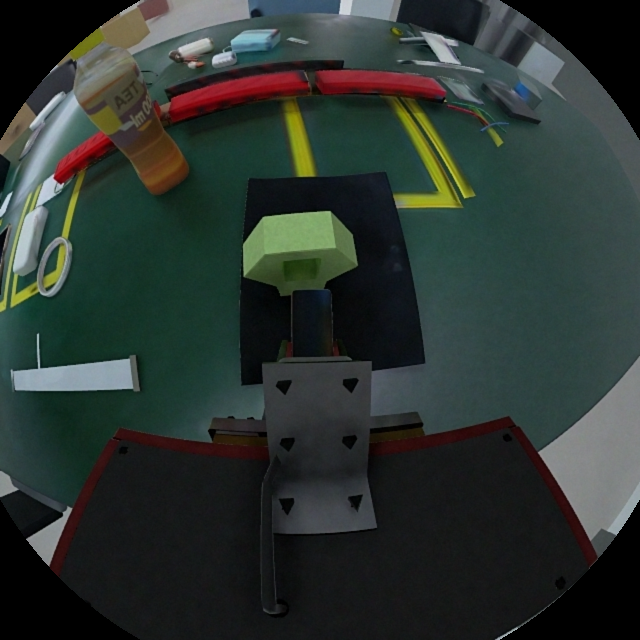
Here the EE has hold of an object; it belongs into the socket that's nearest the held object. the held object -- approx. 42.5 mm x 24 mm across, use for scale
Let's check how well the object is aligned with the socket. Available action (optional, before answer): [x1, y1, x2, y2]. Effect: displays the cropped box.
[210, 230, 380, 400]
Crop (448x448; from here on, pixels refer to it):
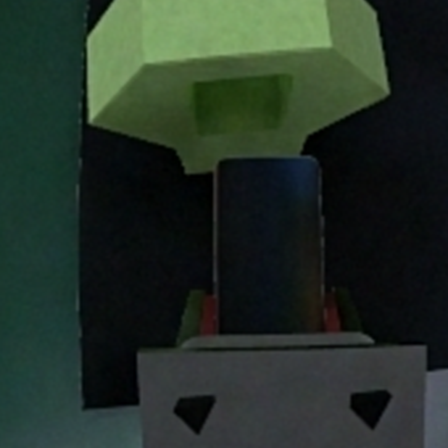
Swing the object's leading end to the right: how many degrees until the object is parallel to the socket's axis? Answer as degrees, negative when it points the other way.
-5.1
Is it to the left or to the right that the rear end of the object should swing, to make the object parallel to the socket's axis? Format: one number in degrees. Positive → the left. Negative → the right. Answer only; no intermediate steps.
-5.1
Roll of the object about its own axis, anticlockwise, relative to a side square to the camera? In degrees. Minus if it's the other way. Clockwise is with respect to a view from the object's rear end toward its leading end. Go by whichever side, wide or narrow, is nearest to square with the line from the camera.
-0.9
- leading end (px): (266, 174)
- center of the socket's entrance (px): (240, 108)
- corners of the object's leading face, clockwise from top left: (215, 154), (318, 153), (305, 189), (224, 190)
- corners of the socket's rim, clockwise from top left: (183, 83), (294, 72), (284, 128), (197, 136)
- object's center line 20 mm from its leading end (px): (267, 252)
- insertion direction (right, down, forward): [-0.11, -0.99, 0.12]
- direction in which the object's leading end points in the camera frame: [-0.02, -0.99, 0.12]
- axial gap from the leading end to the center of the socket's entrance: 18.1 mm
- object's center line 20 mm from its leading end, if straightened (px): (274, 252)
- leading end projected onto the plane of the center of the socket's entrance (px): (258, 106)
